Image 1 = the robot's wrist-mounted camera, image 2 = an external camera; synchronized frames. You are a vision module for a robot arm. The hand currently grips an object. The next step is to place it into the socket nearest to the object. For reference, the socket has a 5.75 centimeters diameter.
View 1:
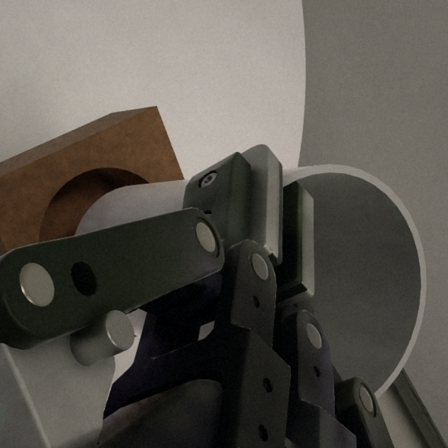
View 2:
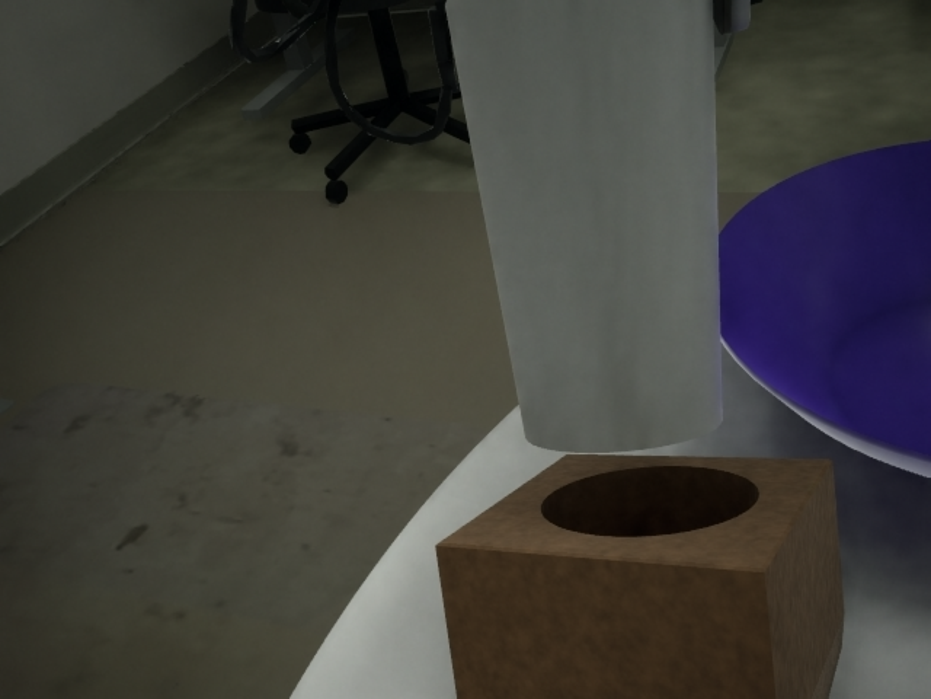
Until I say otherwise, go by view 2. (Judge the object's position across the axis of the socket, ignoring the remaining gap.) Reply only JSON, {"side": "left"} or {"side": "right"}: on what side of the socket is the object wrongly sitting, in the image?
{"side": "left"}
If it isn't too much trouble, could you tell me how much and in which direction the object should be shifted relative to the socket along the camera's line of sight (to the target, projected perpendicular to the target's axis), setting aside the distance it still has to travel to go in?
0.7 mm toward the camera
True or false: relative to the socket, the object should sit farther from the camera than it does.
False
